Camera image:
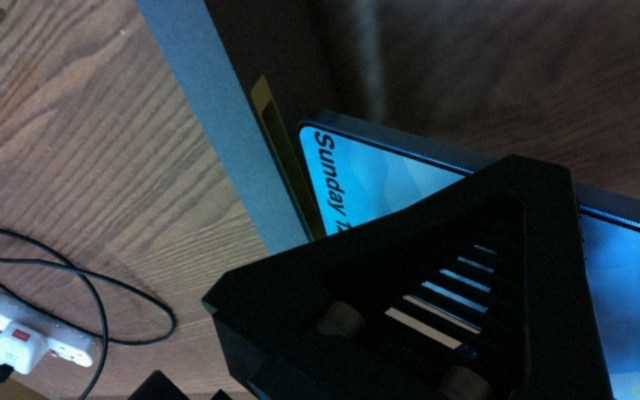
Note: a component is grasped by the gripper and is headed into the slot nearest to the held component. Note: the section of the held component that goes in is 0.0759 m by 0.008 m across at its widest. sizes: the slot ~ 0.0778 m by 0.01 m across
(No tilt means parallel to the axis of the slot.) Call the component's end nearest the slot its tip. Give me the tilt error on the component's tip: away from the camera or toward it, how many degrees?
Away from the camera, 12.3°

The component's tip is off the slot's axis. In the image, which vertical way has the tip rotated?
Up
